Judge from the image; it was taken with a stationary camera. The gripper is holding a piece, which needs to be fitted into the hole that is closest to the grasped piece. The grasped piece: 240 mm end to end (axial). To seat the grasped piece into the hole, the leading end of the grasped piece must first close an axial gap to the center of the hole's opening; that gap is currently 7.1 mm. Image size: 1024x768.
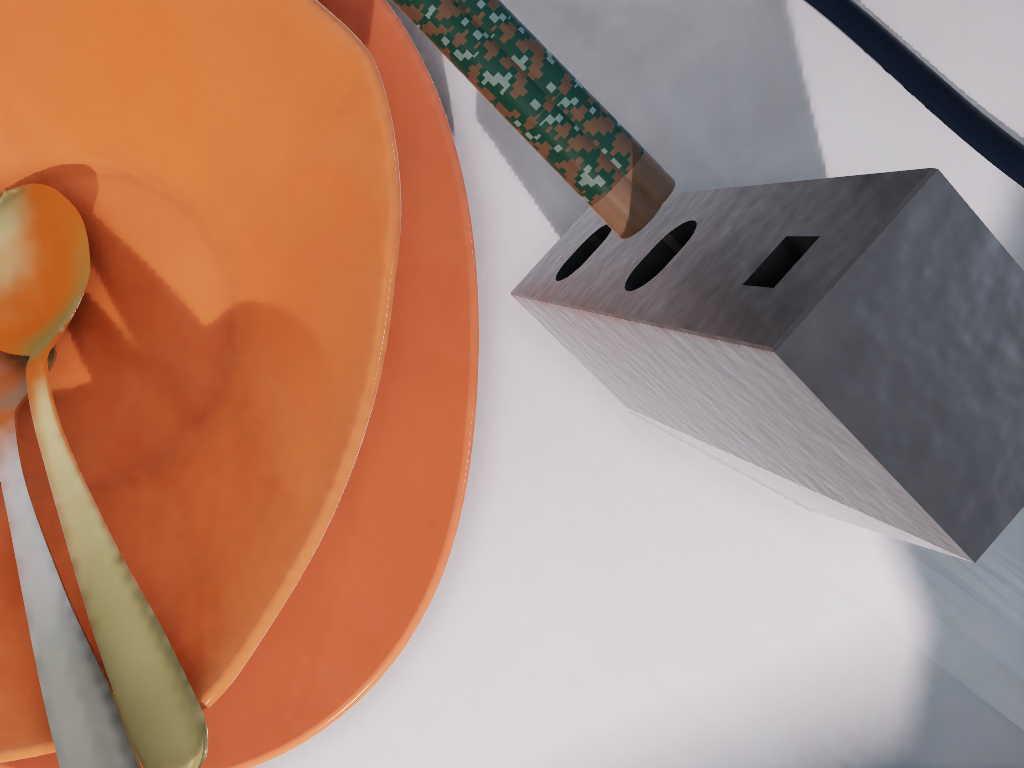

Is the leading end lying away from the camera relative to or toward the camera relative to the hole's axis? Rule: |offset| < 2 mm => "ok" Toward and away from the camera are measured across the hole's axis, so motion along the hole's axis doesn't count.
ok

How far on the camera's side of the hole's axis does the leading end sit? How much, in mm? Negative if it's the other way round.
0.8

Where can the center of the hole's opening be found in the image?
(660, 255)

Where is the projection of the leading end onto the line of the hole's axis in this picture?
(632, 227)

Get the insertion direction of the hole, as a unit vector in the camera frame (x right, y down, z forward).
[0.70, 0.66, 0.26]

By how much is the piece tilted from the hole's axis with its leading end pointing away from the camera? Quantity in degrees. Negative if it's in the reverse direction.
-1

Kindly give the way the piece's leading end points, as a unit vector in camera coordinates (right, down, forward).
[0.71, 0.66, 0.25]

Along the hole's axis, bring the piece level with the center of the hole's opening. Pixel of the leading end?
(677, 240)

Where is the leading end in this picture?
(650, 211)

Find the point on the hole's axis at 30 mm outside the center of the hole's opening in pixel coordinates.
(540, 131)

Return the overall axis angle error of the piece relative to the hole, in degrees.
1 deg
